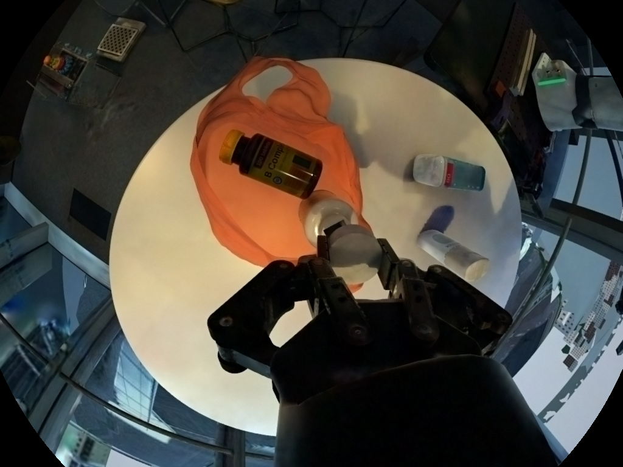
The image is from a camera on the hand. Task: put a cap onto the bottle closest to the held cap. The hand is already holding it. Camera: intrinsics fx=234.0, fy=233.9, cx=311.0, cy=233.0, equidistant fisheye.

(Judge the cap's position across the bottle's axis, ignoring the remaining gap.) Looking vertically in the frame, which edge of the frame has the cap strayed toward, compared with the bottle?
The top edge
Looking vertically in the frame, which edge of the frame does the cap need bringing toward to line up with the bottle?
The bottom edge
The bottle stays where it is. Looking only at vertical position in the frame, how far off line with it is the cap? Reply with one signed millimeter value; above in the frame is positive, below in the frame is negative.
+4 mm
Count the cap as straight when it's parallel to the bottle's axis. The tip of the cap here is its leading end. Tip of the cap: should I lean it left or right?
Left.
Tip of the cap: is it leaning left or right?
Right.
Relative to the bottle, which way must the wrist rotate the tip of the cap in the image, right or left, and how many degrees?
Left, 9.9 degrees
